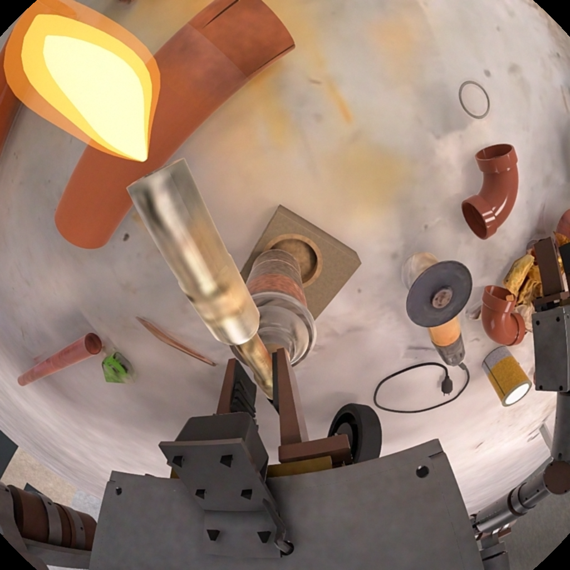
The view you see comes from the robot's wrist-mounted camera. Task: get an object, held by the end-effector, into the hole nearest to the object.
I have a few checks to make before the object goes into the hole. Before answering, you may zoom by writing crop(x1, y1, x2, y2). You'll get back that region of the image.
crop(130, 170, 400, 440)
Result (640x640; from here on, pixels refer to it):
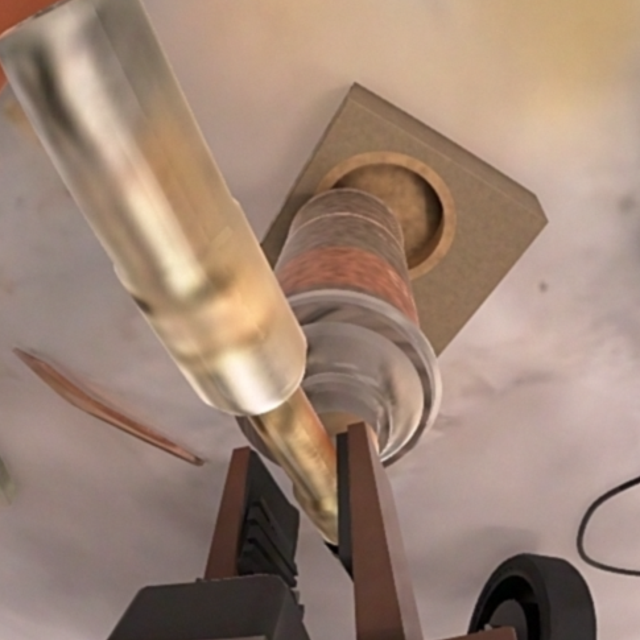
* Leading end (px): [345, 244]
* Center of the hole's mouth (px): [382, 221]
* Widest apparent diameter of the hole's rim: 123 px
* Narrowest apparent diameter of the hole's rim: 111 px
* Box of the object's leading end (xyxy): [288, 187, 403, 297]
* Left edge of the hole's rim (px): [321, 212]
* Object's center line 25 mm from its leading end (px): [344, 258]
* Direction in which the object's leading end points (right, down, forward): [0.00, -0.33, 0.94]
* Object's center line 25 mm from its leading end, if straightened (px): [341, 265]
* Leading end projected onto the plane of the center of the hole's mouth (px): [346, 239]
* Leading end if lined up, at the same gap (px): [382, 225]

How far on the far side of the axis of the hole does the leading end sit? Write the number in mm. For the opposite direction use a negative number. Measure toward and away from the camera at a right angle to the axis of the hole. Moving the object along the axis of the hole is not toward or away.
+15.1

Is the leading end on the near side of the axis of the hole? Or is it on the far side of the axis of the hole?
Far side

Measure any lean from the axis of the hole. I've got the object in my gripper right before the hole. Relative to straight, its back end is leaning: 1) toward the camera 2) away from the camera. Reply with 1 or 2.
1

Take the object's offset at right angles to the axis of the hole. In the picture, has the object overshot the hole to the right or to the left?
It has overshot to the left.

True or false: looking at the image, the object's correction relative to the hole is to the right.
True

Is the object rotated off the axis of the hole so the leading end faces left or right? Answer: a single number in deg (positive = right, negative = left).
-2
